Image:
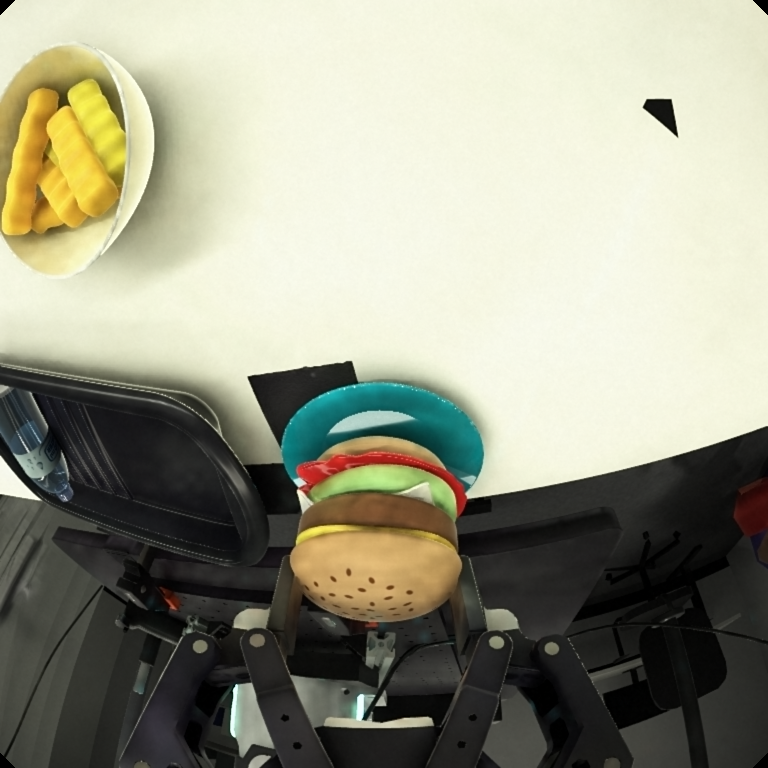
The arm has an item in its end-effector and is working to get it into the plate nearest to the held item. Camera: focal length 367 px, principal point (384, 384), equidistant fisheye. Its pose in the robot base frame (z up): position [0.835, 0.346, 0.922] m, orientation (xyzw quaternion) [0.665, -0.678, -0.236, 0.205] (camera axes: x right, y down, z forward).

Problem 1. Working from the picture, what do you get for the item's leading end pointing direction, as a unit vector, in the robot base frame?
[0.08, 0.01, -1.00]
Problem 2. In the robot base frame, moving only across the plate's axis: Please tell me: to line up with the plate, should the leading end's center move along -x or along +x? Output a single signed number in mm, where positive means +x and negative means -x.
0.9
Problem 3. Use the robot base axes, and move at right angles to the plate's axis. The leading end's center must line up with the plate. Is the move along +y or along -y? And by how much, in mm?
-y, 1.0 mm
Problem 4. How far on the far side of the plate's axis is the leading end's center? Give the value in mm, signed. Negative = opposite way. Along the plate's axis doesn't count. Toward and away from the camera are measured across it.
1.0
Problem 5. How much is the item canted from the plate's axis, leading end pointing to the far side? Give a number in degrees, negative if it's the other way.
-5
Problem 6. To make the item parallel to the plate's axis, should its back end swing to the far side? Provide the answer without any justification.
No
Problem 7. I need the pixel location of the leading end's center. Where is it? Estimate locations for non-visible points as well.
(379, 474)
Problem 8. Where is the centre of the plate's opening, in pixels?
(382, 465)
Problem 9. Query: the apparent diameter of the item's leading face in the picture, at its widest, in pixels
123 px
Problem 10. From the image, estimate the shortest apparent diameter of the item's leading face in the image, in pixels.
70 px
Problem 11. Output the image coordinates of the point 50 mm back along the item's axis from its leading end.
(375, 572)
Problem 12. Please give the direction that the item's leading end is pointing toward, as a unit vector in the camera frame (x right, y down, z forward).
[0.03, -0.66, 0.75]
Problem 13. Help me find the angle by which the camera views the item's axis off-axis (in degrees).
55 degrees
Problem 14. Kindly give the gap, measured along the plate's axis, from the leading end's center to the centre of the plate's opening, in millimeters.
4.7 mm
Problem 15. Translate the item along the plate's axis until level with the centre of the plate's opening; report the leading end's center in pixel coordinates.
(380, 466)
